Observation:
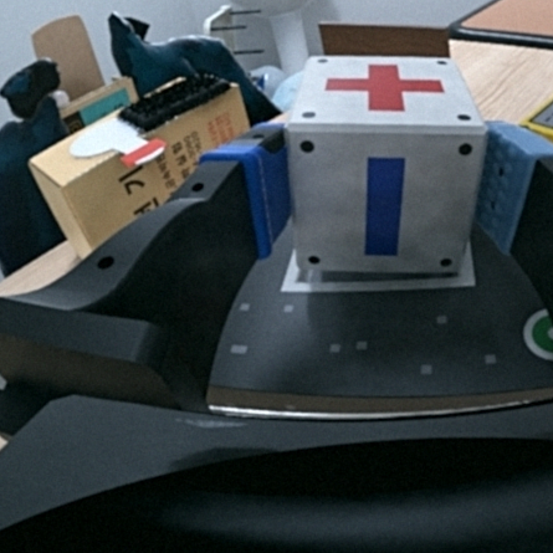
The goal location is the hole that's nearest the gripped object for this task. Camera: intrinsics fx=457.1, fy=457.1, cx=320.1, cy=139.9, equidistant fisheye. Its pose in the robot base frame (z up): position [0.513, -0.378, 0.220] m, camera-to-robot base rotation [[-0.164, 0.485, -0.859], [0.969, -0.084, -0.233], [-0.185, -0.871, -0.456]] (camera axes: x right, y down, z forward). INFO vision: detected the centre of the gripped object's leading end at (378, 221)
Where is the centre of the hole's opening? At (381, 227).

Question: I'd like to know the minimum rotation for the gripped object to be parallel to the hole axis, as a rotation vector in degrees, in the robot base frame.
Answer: [9, -1, 0]
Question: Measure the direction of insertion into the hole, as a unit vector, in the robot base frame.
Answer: [0.00, 0.00, -1.00]
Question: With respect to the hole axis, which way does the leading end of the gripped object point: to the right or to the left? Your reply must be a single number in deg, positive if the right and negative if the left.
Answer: -9
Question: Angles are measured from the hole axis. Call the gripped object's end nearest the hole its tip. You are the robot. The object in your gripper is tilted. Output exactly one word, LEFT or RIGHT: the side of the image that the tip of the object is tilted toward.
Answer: LEFT
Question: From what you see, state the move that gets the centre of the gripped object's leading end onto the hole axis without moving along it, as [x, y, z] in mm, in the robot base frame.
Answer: [-4.1, 0.0, 0.0]
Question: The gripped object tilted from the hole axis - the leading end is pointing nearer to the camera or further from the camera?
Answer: further
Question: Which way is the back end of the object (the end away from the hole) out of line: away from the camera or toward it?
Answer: Toward it
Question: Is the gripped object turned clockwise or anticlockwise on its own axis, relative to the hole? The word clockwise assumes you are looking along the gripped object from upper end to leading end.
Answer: anticlockwise
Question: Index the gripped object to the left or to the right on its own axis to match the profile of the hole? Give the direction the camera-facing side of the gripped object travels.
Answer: left
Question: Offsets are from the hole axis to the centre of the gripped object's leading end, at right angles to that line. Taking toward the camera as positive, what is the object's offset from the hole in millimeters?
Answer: 4 mm
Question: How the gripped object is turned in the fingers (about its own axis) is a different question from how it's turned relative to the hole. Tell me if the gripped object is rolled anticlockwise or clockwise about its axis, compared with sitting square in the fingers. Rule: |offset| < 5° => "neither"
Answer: neither
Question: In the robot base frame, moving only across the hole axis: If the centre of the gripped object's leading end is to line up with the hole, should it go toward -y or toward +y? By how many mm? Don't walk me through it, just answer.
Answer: 0 mm
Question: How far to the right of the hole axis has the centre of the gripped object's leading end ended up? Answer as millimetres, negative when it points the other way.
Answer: -1
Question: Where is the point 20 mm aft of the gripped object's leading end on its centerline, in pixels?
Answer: (381, 170)
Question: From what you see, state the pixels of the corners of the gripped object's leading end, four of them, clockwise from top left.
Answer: (313, 178), (442, 180), (461, 275), (295, 272)
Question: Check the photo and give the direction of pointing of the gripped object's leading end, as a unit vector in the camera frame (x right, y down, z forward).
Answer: [0.03, 0.86, 0.50]
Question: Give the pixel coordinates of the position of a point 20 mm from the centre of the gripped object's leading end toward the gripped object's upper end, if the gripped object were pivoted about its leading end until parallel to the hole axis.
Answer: (371, 170)
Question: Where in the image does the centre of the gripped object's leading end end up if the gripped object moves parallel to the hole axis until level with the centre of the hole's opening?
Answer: (380, 235)
